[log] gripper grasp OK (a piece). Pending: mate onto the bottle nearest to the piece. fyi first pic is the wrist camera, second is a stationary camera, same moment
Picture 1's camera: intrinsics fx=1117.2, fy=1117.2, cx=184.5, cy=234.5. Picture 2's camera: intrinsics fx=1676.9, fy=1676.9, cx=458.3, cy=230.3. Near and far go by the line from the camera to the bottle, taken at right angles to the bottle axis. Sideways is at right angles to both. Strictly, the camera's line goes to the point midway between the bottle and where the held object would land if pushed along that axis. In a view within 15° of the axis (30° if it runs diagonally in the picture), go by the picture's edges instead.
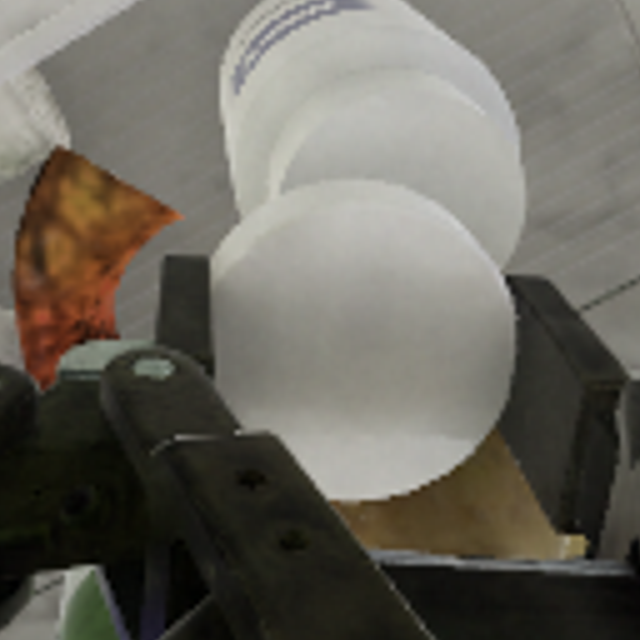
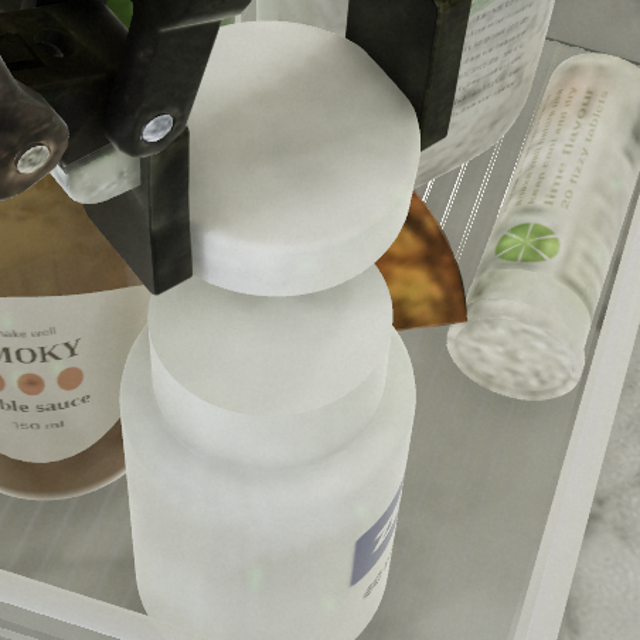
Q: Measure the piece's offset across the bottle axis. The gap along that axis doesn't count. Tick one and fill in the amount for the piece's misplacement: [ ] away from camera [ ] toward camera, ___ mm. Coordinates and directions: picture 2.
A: Away from camera, 17.1 mm
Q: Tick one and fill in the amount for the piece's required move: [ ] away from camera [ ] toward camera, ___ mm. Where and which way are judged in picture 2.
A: Toward camera, 17.1 mm
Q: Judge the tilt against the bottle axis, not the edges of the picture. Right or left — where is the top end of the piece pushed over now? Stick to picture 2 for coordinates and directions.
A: It is pushed over to the right.
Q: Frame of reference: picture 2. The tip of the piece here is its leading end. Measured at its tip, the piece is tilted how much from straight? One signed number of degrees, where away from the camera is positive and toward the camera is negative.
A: +3.4°
